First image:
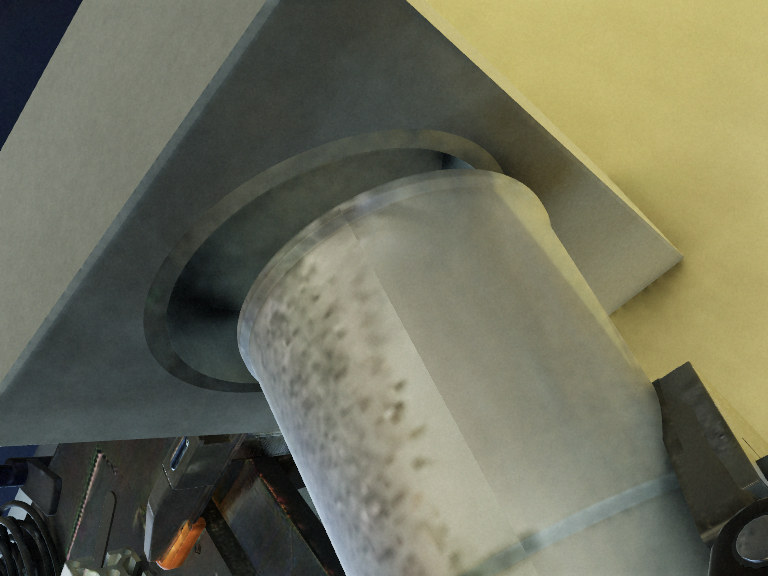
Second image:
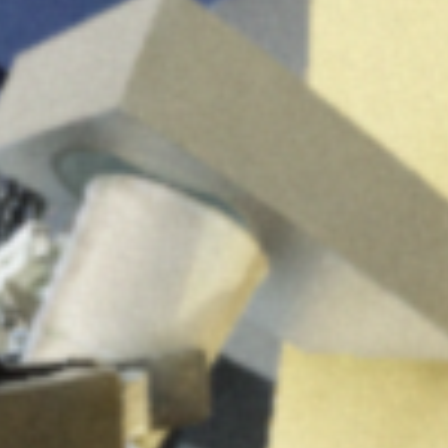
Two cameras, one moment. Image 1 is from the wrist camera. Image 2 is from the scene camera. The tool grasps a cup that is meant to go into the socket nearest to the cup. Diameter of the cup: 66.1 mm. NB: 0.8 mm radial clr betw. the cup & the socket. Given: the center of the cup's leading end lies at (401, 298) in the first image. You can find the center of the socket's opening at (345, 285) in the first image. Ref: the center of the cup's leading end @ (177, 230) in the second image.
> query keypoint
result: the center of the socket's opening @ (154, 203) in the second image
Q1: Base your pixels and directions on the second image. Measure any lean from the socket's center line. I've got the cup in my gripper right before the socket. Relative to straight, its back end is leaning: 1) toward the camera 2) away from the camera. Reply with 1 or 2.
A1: 1
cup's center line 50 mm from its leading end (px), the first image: (533, 544)
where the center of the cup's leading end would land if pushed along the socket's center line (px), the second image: (182, 215)
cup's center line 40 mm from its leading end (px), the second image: (124, 337)
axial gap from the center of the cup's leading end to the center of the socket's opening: 5.7 mm
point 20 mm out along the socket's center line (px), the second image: (133, 258)
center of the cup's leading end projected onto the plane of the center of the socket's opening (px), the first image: (388, 277)

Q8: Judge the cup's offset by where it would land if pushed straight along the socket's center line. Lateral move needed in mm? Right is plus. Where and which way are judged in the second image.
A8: -10.0 mm

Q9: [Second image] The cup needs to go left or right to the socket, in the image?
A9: Left

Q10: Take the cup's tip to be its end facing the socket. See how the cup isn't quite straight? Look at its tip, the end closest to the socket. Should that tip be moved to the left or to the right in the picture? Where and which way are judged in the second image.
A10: Left

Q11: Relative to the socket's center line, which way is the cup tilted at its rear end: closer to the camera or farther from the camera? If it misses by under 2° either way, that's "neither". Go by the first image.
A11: closer
